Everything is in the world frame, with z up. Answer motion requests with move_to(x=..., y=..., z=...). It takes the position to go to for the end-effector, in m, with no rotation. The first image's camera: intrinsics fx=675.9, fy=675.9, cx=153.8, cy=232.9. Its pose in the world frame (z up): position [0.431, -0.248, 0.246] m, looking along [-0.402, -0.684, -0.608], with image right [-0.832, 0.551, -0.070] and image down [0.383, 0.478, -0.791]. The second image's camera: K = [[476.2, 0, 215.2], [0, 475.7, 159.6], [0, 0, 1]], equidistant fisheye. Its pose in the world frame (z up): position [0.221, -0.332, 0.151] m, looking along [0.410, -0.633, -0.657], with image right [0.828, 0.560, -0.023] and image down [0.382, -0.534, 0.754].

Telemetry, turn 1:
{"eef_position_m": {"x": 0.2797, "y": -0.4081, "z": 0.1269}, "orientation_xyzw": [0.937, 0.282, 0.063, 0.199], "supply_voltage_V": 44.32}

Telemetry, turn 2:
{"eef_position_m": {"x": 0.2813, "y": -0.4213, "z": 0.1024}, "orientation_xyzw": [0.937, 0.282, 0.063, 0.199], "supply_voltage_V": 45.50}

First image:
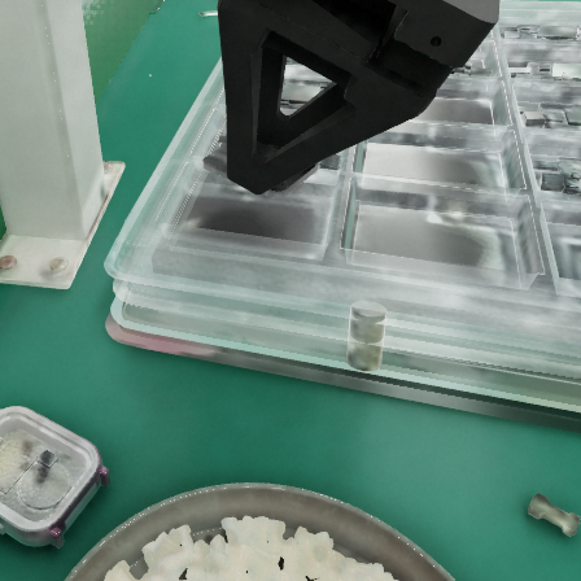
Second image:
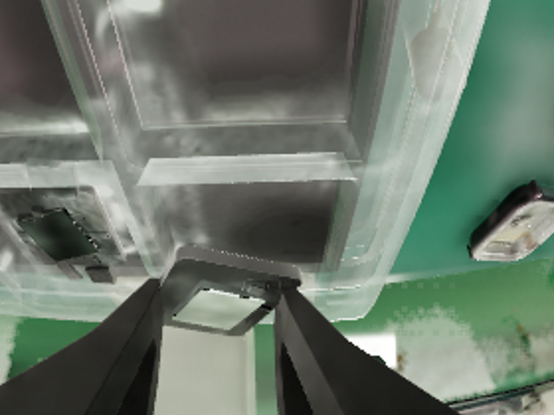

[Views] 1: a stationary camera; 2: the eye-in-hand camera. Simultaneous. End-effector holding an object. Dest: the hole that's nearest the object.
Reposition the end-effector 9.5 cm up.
move_to(x=0.2813, y=-0.4213, z=0.1974)
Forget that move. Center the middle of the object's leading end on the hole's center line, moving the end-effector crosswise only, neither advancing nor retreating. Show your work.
Now at {"x": 0.2813, "y": -0.4213, "z": 0.1024}
Move by {"x": 0.0078, "y": 0.0043, "z": 0.0000}
x: 0.2813 + 0.0078 = 0.2891
y: -0.4213 + 0.0043 = -0.4170
z: 0.1024 + 0.0000 = 0.1024
=> move_to(x=0.2891, y=-0.4170, z=0.1024)
